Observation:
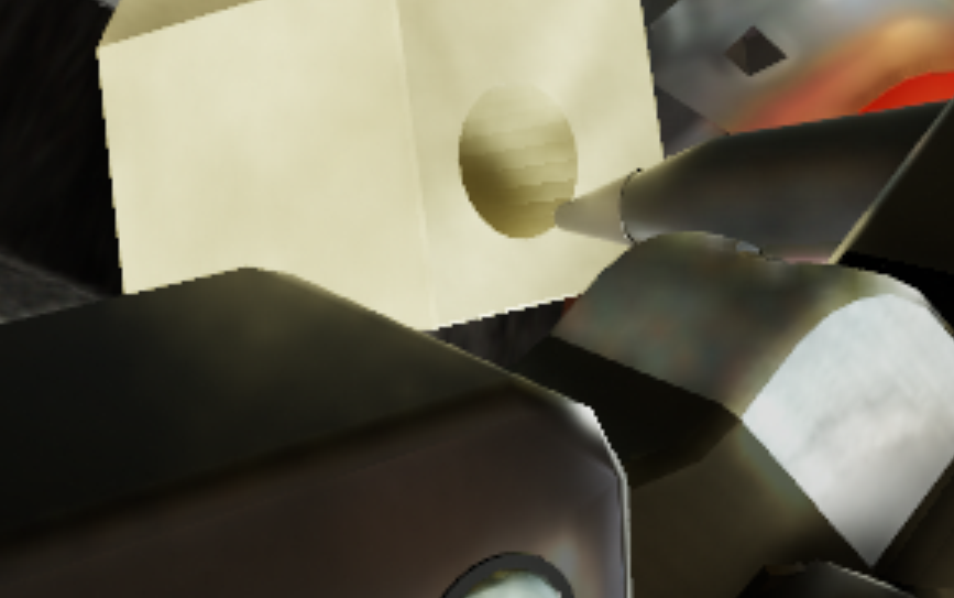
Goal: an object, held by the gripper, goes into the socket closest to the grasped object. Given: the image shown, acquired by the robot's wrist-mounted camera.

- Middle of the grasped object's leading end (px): [563, 217]
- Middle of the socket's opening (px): [520, 159]
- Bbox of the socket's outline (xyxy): [458, 81, 578, 239]
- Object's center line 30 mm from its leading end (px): [847, 188]
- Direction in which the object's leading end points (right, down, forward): [-0.73, 0.17, 0.66]
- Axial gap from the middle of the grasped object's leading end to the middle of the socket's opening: 7.1 mm
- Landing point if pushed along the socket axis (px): [507, 224]
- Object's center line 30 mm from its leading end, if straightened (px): [845, 185]

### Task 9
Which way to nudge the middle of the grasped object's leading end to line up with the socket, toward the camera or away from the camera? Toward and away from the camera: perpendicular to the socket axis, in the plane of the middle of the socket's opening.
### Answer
Away

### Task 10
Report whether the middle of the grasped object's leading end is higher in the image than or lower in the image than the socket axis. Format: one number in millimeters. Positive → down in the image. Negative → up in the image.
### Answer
5.4
